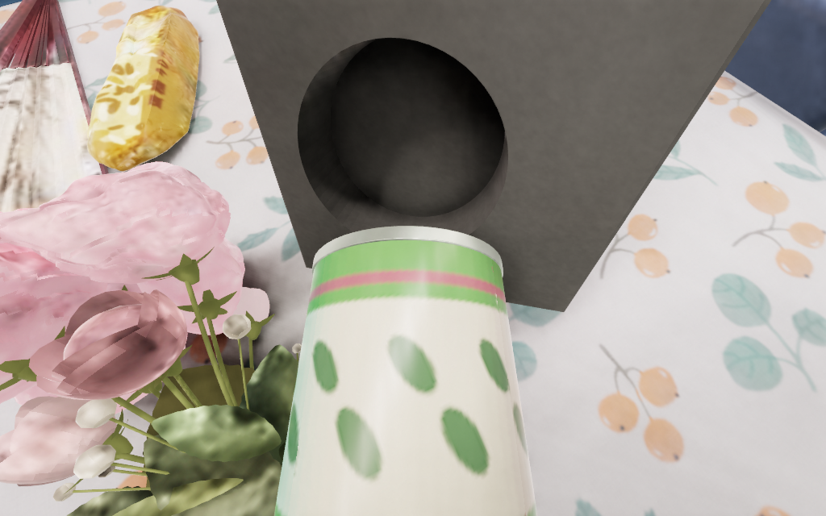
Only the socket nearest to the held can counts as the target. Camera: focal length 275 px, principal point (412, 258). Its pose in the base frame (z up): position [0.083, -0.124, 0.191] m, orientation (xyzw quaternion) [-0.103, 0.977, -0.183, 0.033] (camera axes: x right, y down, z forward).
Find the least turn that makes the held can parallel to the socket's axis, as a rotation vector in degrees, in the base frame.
[22, 6, -12]
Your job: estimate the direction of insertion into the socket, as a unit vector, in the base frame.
[0.00, -0.90, -0.44]
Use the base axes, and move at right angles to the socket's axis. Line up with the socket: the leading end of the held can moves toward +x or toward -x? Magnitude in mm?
9 mm +x
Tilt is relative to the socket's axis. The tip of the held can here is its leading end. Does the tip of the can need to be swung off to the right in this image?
Yes.
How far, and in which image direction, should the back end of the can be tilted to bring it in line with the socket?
18° to the left
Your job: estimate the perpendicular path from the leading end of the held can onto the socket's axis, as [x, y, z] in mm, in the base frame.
[8.9, -13.6, 28.0]
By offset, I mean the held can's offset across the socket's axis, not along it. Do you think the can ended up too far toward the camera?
No
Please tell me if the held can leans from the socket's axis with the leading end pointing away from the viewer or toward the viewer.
Toward
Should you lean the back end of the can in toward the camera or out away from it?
toward
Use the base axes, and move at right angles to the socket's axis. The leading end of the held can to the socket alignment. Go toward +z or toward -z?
+z
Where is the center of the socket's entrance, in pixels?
(397, 171)
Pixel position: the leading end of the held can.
(408, 272)
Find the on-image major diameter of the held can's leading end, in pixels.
187
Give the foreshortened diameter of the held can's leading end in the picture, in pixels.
73
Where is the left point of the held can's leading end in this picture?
(313, 264)
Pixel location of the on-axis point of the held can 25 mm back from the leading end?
(407, 343)
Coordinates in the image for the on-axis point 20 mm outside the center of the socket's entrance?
(380, 201)
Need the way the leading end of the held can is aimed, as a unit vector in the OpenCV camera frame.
[0.00, -0.91, 0.42]
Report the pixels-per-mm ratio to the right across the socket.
3.0
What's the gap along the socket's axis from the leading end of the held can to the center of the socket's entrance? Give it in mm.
16 mm
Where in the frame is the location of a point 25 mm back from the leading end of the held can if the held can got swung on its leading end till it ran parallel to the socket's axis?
(390, 330)
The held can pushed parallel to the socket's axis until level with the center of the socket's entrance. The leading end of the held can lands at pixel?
(416, 246)
